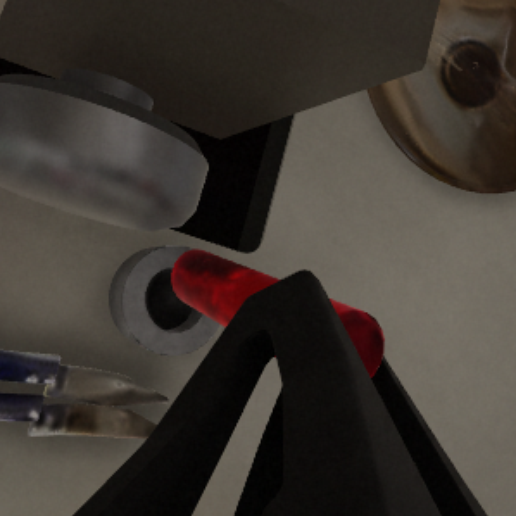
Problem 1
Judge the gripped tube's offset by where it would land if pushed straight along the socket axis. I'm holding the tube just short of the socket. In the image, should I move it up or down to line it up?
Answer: down
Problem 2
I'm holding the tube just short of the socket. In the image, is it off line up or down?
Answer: up
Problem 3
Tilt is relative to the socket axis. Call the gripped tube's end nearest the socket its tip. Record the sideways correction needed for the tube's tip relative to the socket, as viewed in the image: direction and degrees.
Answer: Right, 6°
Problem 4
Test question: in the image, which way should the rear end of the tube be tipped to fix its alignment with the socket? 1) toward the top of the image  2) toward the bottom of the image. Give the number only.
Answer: 1
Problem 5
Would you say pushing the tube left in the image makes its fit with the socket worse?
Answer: Yes
